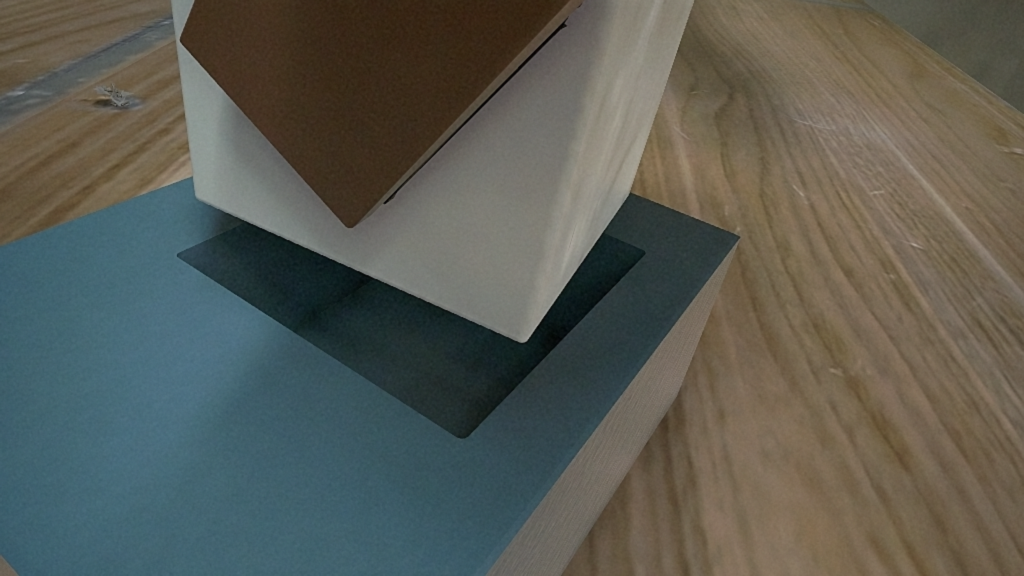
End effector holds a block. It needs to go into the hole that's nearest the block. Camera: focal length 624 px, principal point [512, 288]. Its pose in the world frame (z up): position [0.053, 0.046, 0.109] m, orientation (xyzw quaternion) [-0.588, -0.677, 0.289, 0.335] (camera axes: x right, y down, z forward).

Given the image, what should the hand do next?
Tilt the block's top 4° left, pivoting on its lower end. Roll it 10° clockwise, as seen from its top. Shift the block 1.4 mm left and 4.8 mm toward the camera. Then slide it straight in.

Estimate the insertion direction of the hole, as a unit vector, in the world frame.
[0.00, 0.00, -1.00]

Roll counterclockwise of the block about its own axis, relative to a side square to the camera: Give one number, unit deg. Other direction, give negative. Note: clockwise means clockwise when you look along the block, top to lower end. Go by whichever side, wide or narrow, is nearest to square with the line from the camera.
-26

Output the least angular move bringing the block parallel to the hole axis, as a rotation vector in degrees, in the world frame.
[4, 2, 0]
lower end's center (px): [439, 198]
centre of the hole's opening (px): [428, 253]
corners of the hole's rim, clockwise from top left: [173, 254], [409, 148], [647, 251], [463, 441]
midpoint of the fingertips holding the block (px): [424, 67]
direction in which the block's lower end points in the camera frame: [-0.19, 0.79, 0.58]
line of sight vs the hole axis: 55°
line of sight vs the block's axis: 61°
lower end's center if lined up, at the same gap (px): [430, 213]
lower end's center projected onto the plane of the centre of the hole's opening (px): [437, 238]
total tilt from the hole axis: 4°
